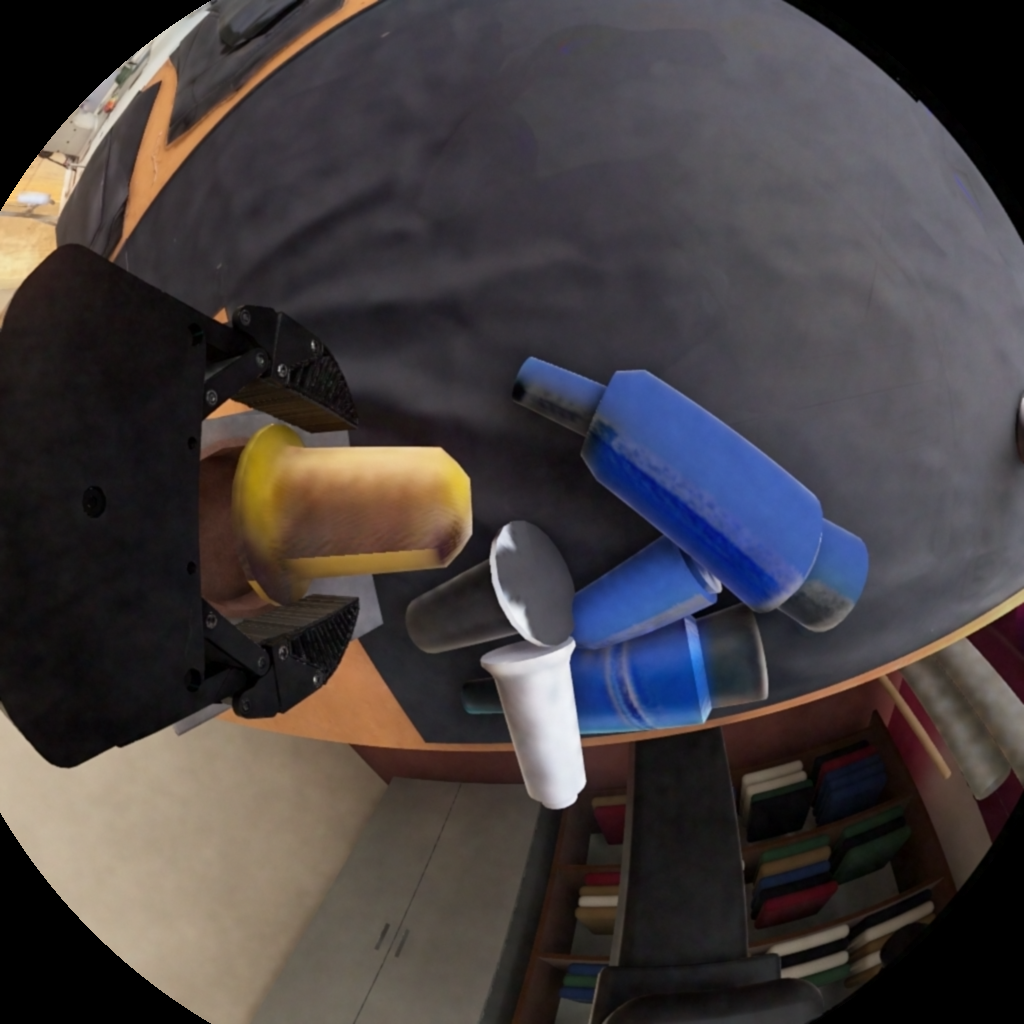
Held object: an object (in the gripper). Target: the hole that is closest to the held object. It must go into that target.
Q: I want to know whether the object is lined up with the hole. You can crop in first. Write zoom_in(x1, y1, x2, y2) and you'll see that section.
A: zoom_in(30, 210, 550, 730)
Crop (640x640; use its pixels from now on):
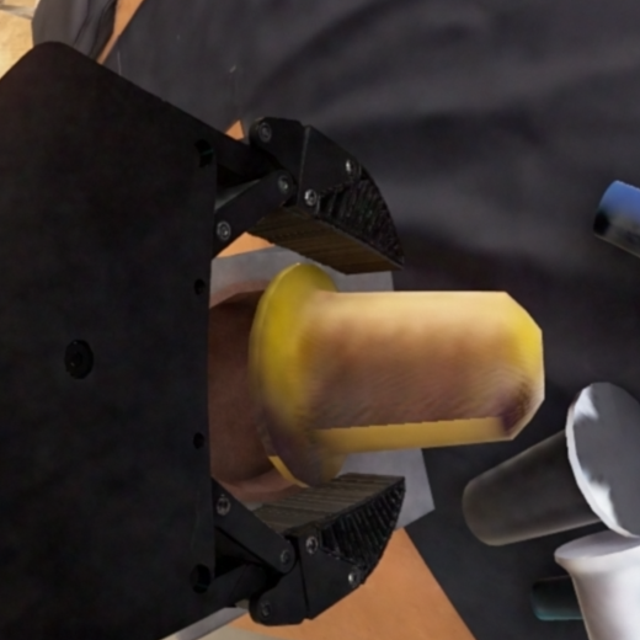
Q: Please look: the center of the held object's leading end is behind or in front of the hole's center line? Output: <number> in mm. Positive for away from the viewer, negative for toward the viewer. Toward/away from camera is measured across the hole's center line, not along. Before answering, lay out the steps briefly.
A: Leading end at (308, 375), hole at (266, 391)
Gap along the axis ≈ 29.6 mm
Pushed straight in, it lands at (275, 377)
Its miss has a component of 9.9 px away from the viewer
Scale that way ≈ 2.02 px/mm
Offset = 9.9 / 2.02 = 4.9 mm
Answer: 4.9
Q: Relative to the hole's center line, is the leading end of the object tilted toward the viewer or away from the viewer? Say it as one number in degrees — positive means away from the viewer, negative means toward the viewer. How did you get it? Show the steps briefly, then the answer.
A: If it were straight, the object would be seen about 29° from end-on
It's seen about 62° from end-on
Its back end leans 62 - 29 = 33° away from the viewer, so its leading end points toward the viewer
Answer: -33
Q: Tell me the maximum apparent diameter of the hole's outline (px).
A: 201
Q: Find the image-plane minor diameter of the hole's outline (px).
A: 170
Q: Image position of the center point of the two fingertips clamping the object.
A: (381, 373)
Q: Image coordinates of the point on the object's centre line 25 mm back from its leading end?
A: (366, 372)
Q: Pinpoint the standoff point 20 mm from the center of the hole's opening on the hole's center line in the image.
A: (286, 390)
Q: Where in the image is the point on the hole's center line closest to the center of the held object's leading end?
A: (297, 390)
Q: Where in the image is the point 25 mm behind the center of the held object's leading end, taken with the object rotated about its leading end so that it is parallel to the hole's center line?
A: (342, 372)
